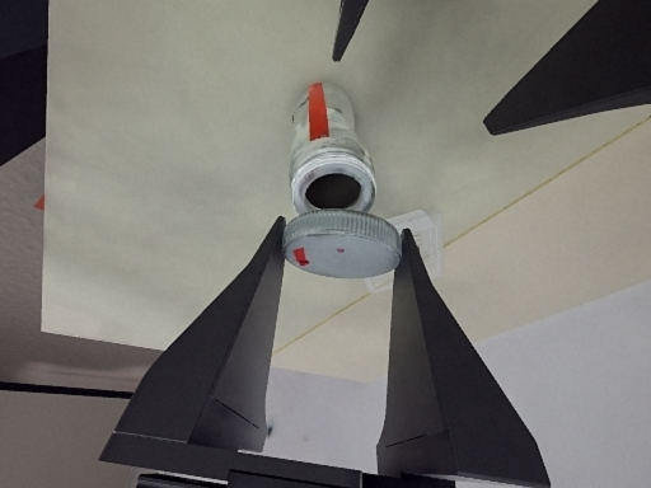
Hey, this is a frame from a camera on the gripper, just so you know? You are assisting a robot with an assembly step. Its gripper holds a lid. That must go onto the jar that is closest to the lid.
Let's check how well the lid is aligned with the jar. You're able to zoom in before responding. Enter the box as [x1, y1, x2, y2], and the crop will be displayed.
[200, 110, 440, 350]
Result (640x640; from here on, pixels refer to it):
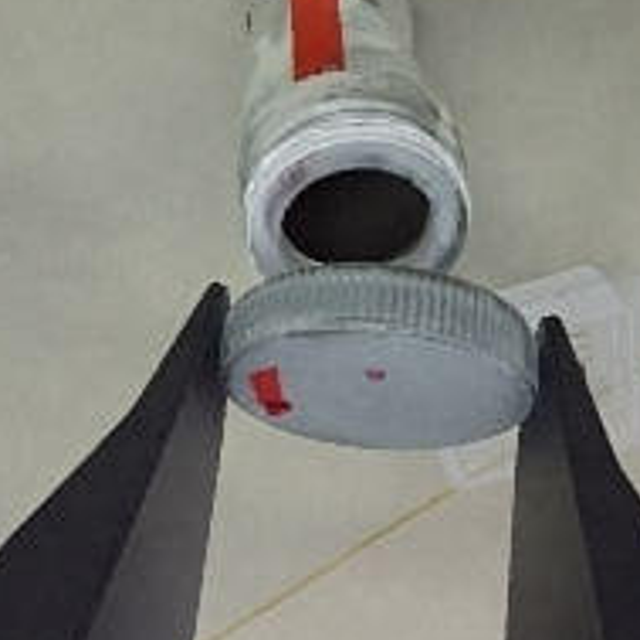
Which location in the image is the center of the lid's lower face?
(377, 345)
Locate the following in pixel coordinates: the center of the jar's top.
(358, 239)
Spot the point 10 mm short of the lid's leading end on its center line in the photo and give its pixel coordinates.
(373, 399)
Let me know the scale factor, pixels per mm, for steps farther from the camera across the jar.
4.0
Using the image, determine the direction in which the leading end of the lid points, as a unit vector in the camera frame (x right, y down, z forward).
[0.10, -0.90, 0.43]
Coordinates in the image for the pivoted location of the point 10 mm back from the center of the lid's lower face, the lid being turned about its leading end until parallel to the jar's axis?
(384, 390)
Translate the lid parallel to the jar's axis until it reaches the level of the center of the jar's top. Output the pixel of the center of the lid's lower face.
(362, 240)
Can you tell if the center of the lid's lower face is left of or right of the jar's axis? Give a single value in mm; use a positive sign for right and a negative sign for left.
0.8
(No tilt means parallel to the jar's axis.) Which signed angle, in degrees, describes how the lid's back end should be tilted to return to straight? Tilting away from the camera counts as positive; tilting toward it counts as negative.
-16°
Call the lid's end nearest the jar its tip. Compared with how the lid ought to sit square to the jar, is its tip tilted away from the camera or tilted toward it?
Toward it
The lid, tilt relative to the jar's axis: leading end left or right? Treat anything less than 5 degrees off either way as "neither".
Right
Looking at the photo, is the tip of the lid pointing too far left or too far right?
It's pointing too far right.
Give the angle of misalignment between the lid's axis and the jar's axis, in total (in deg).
19
